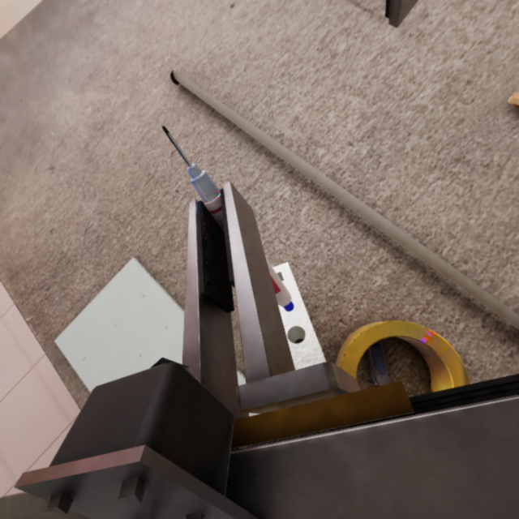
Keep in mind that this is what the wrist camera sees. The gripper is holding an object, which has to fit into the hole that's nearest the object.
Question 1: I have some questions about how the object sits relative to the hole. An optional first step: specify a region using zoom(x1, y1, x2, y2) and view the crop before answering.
zoom(230, 260, 330, 360)
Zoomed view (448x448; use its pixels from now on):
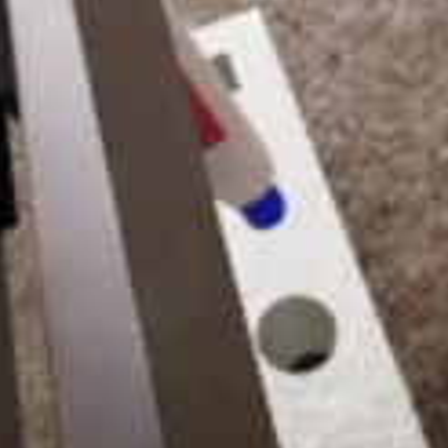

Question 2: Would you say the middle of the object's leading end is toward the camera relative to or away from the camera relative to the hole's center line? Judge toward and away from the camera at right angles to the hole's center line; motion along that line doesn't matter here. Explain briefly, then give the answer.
Leading end at (268, 214), hole at (296, 334)
Gap along the axis ≈ 40.1 mm
Pushed straight in, it lands at (307, 319)
Its miss has a component of 9.6 px away from the camera
Scale that way ≈ 5.62 px/mm
Offset = 9.6 / 5.62 = 1.7 mm
So: away

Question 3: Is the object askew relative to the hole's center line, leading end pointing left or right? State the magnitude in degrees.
right, 10 degrees

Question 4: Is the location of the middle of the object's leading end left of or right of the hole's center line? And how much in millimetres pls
right, 2.7 mm

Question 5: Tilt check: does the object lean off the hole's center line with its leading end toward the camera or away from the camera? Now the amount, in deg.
toward, 16 degrees

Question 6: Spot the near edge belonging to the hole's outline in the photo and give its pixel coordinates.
(311, 372)

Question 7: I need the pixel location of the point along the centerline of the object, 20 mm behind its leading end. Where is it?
(208, 129)

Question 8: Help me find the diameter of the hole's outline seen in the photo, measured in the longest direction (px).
83 px

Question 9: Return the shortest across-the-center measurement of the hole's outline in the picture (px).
79 px

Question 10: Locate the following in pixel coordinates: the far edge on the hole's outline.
(282, 297)

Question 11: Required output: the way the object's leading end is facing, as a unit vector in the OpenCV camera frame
[0.47, 0.68, 0.56]

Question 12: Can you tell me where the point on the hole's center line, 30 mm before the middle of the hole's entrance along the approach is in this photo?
(266, 259)
